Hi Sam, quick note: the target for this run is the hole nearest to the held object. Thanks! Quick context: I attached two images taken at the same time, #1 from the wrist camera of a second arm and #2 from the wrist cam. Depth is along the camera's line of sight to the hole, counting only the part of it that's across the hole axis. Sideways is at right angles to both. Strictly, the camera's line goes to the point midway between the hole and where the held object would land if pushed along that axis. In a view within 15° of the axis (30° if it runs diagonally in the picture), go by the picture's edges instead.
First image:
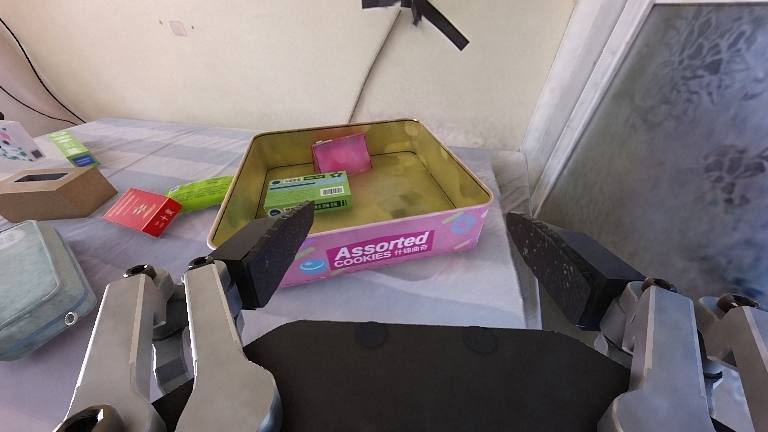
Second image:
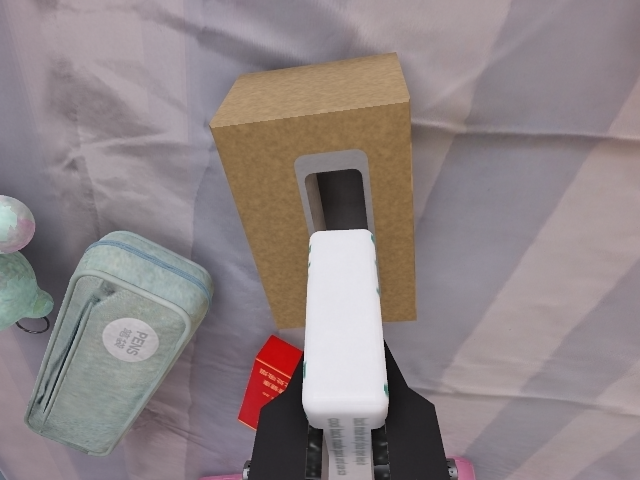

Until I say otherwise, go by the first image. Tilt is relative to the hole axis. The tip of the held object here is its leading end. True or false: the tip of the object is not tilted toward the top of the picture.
True

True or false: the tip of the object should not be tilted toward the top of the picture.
False

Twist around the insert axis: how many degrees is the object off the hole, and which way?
5°, clockwise

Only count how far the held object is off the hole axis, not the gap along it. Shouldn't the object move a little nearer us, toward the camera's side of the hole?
Yes

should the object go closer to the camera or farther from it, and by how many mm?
closer to the camera, 4 mm

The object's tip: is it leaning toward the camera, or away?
away

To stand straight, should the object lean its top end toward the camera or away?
away
